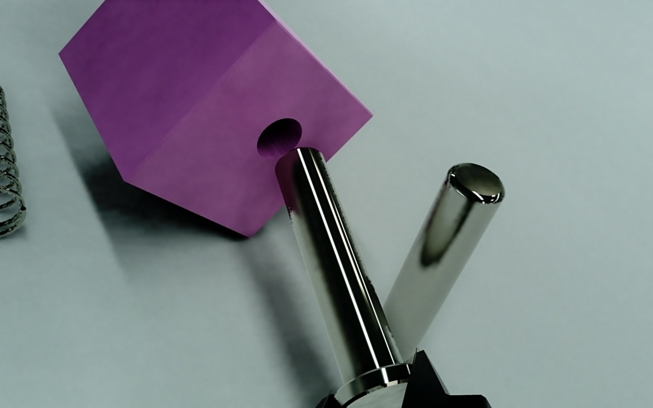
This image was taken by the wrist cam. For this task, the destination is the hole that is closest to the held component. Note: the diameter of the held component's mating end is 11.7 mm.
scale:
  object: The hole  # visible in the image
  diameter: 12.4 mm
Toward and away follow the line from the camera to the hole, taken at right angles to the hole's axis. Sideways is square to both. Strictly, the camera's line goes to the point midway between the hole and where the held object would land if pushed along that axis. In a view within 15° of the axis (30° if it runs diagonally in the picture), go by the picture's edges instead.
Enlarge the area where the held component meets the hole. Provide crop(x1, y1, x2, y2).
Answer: crop(180, 60, 480, 360)
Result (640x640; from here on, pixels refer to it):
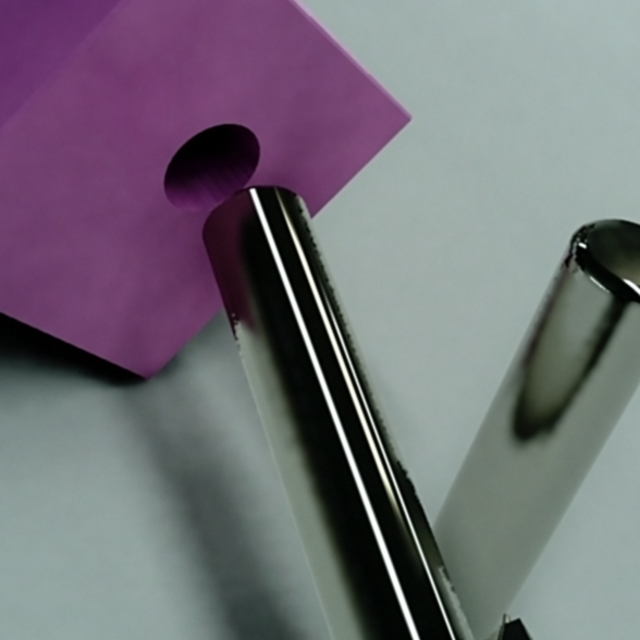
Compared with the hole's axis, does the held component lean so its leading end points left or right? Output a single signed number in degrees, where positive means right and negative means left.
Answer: 14
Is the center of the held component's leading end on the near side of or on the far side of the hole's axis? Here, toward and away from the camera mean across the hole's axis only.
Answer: near side
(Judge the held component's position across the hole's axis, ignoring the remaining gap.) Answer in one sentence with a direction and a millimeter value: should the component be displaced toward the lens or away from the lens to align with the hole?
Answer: It should be displaced 2.4 mm away from the lens.
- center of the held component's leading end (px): (252, 216)
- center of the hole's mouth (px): (212, 168)
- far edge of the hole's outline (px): (234, 196)
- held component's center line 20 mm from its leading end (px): (304, 364)
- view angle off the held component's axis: 51 degrees
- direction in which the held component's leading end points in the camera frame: [-0.29, -0.78, 0.56]
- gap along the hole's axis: 11.0 mm
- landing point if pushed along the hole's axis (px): (205, 156)
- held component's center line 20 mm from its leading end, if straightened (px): (348, 339)
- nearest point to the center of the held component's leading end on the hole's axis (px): (259, 228)
